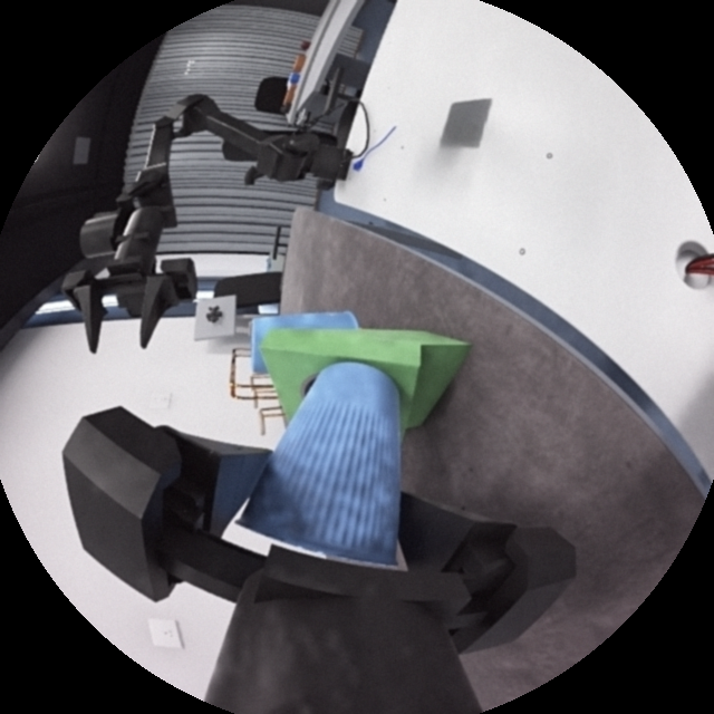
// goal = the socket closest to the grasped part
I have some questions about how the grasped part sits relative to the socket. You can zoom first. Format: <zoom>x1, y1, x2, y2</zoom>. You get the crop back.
<zoom>160, 210, 520, 570</zoom>
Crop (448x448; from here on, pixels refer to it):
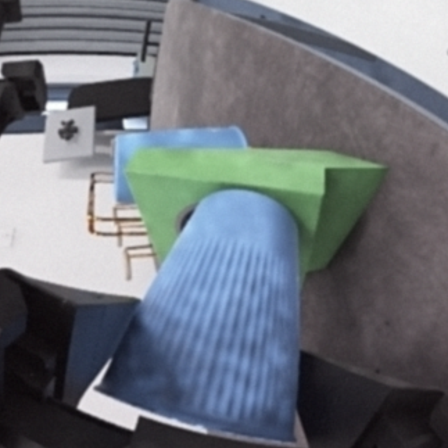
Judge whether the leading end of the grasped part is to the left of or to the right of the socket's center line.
right
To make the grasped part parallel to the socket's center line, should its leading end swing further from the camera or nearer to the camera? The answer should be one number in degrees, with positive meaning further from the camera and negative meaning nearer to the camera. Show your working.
If it were straight, the grasped part would be seen about 53° from end-on
It's seen about 53° from end-on
Its back end leans 53 - 53 = 0°
=> 0
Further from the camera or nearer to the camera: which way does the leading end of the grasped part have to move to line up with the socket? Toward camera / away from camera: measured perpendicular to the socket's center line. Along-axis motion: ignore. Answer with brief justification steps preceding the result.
Leading end at [246, 224], socket at [229, 240]
Gap along the axis ≈ 2.2 mm
Pushed straight in, it lands at [246, 221]
Its miss has a component of 22.4 px nearer to the camera
Scale that way ≈ 1.0 px/mm
Offset = 22.4 / 1.0 = 22.4 mm
=> further
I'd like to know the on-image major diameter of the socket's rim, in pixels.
103 px
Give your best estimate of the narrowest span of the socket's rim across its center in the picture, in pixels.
58 px
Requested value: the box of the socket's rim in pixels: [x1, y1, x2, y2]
[180, 205, 280, 268]
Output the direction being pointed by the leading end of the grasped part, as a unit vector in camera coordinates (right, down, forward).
[0.20, -0.69, 0.70]
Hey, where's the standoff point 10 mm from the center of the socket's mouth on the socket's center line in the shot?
[225, 253]
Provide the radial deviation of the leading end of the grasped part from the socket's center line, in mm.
23.5 mm
